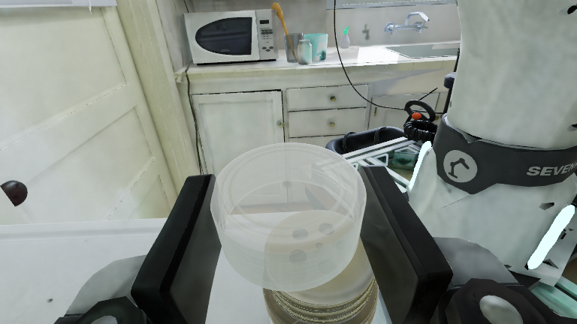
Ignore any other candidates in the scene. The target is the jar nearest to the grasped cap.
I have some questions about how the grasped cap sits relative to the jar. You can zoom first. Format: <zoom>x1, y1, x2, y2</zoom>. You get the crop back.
<zoom>190, 54, 460, 324</zoom>
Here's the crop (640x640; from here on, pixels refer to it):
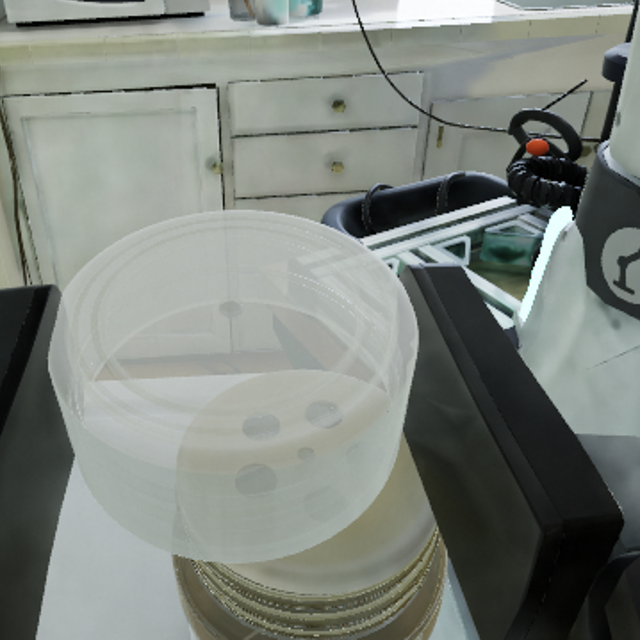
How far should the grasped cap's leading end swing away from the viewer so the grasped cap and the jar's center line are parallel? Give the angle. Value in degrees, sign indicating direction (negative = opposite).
-7.0
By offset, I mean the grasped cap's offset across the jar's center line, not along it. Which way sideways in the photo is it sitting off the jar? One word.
left
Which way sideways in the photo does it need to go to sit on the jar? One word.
right
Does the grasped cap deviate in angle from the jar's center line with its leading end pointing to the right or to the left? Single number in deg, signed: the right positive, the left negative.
-1.4
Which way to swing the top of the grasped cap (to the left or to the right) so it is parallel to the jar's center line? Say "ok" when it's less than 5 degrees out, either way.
ok
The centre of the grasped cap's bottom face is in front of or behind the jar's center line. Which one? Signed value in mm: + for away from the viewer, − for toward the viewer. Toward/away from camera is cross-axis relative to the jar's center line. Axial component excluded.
-2
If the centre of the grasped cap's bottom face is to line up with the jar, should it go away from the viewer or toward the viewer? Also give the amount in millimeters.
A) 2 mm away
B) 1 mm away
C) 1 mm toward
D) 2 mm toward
A
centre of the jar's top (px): (306, 453)
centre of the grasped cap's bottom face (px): (236, 403)
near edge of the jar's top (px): (318, 580)
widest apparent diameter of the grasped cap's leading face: 326 px
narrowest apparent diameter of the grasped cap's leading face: 263 px
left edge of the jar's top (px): (174, 455)
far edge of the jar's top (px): (298, 366)
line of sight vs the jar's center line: 42.0 degrees
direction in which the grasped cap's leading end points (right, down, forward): [0.03, 0.80, 0.60]
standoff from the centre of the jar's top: 13 mm
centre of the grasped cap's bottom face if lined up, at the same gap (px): (306, 390)
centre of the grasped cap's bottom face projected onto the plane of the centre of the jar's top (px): (240, 467)
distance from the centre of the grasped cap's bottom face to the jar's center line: 10 mm
